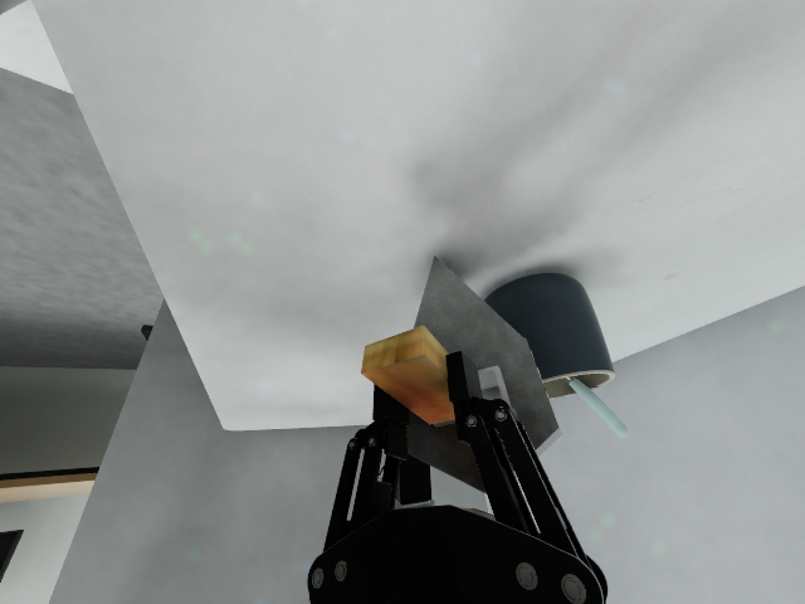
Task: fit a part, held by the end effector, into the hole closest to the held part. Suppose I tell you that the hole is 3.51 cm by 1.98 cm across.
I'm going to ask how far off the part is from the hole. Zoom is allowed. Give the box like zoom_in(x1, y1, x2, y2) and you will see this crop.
zoom_in(380, 340, 550, 510)
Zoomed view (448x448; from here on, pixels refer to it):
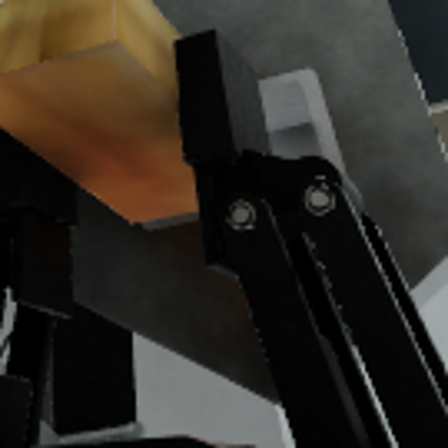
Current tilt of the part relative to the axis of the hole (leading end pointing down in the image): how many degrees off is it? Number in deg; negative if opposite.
+9
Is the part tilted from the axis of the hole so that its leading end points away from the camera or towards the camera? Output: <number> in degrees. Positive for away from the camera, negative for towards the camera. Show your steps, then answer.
If it were straight, the part would be seen about 20° from end-on
It's seen about 32° from end-on
Its back end leans 32 - 20 = 12° away from the camera, so its leading end points towards the camera
So: -12
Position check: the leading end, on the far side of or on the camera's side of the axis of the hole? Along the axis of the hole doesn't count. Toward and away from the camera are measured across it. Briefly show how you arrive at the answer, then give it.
Leading end at (197, 176), hole at (227, 149)
Gap along the axis ≈ 3.4 mm
Pushed straight in, it lands at (202, 179)
Its miss has a component of 11.0 px away from the camera
Scale that way ≈ 5.01 px/mm
Offset = 11.0 / 5.01 = 2.2 mm
So: Far side
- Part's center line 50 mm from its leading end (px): (62, 54)
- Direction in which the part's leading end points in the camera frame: [0.53, 0.60, 0.61]
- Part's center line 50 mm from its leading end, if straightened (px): (86, 125)
